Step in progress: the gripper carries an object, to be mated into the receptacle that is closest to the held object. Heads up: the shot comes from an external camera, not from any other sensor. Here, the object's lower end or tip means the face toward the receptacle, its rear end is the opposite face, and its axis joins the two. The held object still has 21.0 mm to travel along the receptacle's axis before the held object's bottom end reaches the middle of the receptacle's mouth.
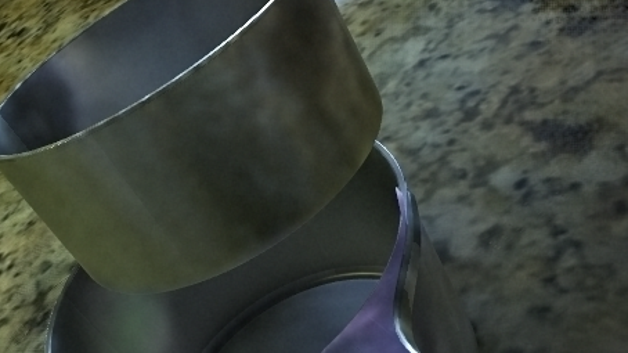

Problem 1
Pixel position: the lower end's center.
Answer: (233, 184)

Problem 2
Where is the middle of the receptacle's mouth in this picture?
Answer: (213, 261)

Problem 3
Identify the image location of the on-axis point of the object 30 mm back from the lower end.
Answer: (150, 58)

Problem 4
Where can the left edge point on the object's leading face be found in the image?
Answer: (95, 277)

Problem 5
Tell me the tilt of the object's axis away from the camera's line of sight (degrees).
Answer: 67°

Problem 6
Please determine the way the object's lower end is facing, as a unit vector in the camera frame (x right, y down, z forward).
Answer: [0.54, 0.81, 0.23]

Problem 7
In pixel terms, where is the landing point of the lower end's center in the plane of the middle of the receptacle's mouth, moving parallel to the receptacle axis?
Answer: (285, 259)

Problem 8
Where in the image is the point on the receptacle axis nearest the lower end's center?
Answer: (162, 190)

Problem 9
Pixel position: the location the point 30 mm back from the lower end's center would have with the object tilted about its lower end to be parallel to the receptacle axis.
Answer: (152, 66)

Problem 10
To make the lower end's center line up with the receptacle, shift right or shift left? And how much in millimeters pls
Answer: Left, 12.2 mm

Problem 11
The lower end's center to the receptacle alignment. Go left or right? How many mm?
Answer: Left, 12.2 mm

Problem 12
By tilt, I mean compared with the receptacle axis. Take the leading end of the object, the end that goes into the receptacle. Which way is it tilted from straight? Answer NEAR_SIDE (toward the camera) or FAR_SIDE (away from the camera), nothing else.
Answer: NEAR_SIDE

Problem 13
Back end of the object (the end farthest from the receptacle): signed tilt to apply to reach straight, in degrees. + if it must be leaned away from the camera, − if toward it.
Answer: -8°

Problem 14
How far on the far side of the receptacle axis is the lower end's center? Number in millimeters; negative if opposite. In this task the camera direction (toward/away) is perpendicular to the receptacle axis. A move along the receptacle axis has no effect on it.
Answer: -14.0

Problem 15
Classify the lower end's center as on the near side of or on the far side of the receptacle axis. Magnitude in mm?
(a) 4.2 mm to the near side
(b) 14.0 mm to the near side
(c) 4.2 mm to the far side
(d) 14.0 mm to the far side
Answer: b

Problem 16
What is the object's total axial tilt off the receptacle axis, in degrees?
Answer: 8°
